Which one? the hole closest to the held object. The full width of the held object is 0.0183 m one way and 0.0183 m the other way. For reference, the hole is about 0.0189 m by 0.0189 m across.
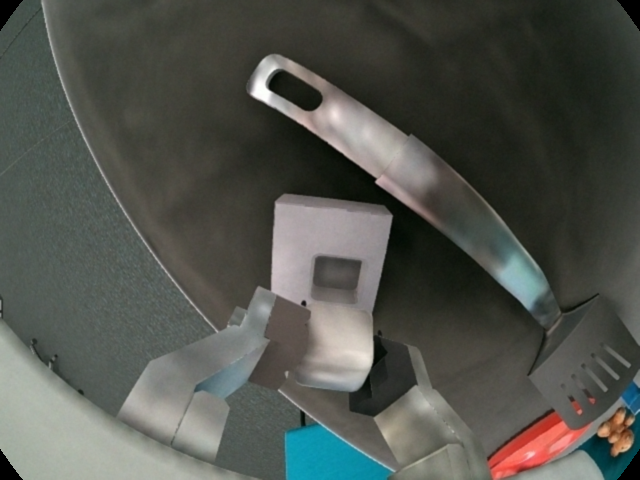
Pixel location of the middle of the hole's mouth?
(337, 281)
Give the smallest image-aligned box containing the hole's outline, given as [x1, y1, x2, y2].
[309, 254, 367, 305]
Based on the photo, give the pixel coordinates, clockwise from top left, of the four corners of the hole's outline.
(314, 254), (367, 260), (358, 305), (309, 299)
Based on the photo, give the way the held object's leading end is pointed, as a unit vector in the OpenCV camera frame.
[0.12, -0.55, 0.82]
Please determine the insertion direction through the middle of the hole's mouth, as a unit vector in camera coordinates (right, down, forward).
[0.06, -0.33, 0.94]
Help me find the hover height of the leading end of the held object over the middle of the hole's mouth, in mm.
25
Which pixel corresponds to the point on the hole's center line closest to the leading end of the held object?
(337, 322)
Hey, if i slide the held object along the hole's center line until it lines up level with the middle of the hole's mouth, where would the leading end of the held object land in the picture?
(336, 280)
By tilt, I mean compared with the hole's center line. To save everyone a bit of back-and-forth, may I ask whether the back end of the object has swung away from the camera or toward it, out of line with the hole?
Away
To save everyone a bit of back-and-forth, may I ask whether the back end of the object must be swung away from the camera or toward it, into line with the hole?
Toward
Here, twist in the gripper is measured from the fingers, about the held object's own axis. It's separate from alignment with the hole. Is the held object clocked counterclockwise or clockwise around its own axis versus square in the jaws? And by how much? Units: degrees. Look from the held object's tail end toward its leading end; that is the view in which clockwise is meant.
21° counterclockwise
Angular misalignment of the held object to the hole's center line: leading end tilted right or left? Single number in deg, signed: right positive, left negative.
4
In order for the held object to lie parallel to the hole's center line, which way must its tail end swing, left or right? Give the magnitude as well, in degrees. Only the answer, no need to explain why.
4° right
